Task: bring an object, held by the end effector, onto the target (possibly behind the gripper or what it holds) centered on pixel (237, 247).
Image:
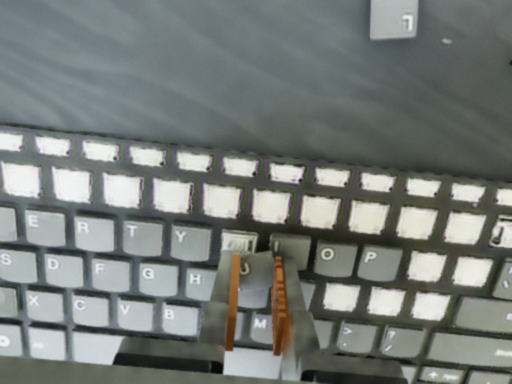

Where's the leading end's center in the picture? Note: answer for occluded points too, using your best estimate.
(255, 270)
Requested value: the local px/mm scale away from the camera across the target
2.2
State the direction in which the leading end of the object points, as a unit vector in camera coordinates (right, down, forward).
[0.00, -0.41, 0.91]
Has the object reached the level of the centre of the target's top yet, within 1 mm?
no
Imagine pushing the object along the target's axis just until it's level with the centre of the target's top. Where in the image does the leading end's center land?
(256, 259)
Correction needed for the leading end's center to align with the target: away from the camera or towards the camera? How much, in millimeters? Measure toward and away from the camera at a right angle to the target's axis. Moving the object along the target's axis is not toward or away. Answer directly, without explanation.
5 mm towards
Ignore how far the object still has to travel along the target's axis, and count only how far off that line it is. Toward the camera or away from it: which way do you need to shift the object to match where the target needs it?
Toward
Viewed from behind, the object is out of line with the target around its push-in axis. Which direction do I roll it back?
Clockwise
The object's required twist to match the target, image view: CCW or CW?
CW
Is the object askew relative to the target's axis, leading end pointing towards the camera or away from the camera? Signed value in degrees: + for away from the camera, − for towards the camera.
0
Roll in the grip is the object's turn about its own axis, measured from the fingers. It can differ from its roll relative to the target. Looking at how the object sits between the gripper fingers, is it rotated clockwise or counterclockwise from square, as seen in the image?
Counterclockwise
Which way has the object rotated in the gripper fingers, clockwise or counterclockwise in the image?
Counterclockwise
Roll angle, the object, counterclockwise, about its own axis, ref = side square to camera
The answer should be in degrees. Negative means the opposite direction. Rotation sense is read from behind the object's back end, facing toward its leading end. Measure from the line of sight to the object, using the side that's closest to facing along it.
12
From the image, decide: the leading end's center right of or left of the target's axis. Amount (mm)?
8 mm right
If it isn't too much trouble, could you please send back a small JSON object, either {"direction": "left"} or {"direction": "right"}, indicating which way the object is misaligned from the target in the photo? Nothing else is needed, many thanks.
{"direction": "right"}
